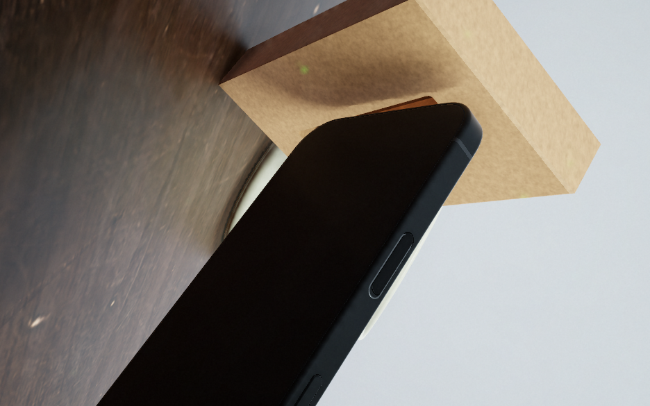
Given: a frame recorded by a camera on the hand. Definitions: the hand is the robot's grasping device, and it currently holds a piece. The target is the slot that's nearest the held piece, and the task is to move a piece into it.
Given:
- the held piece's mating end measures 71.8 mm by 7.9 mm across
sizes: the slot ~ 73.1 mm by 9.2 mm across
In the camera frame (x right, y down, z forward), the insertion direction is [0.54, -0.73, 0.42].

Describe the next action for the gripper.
Turn the piece 5° counterclockwise, as seen from its tail end. Move the piece 6.8 mm left and 27.5 mm farther from the camera. Then slide it straight in.
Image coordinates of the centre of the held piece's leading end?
[395, 118]
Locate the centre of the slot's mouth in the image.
[364, 125]
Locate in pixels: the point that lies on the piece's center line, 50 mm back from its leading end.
[304, 248]
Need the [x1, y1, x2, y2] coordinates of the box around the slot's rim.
[296, 94, 449, 149]
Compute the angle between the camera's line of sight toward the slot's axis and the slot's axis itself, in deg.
59°
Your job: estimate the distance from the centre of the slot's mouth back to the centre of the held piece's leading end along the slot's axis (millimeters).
8.4 mm
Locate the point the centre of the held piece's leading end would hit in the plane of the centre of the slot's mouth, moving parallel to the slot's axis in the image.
[409, 99]
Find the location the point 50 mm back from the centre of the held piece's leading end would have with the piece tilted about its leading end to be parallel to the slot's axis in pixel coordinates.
[304, 249]
